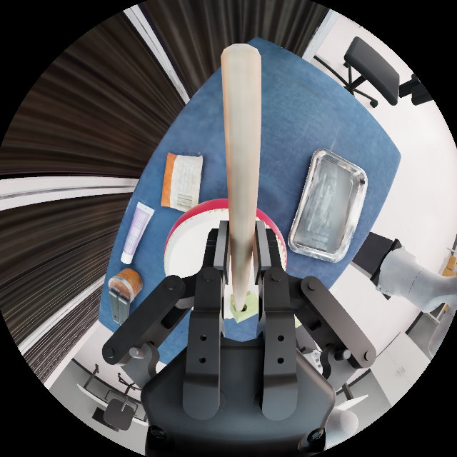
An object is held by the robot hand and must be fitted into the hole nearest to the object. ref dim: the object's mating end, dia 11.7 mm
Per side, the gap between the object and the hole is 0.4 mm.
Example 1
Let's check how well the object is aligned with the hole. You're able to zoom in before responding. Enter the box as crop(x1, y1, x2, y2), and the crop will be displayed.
crop(200, 270, 300, 370)
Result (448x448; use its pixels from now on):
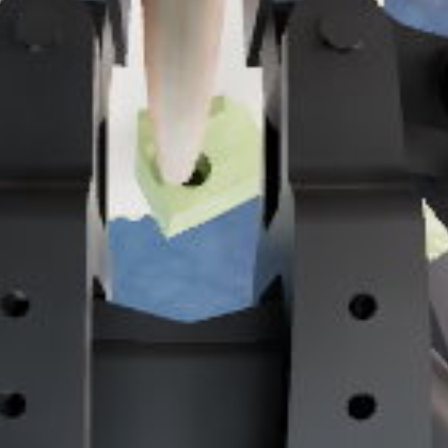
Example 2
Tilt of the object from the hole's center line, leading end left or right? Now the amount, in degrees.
right, 4°
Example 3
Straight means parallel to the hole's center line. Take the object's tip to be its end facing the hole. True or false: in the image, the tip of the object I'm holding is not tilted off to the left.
True
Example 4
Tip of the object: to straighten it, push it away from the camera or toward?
Away
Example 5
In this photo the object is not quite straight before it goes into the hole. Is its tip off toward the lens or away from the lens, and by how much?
Toward the lens, 2°
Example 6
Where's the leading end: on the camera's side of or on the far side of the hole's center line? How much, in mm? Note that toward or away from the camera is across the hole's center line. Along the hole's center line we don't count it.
camera's side, 3.0 mm
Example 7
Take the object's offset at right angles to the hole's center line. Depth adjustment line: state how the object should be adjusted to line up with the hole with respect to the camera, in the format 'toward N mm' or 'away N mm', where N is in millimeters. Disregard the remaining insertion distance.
away 3.0 mm
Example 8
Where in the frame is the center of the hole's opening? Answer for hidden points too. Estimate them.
[190, 167]
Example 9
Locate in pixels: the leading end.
[176, 170]
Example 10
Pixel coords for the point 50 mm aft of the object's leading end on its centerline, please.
[179, 98]
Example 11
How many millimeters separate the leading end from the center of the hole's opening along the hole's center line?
Can't tell exactly from this far: about 0 to 18 mm. A closer look would settle it.
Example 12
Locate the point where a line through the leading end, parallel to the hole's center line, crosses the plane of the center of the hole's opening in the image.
[175, 173]
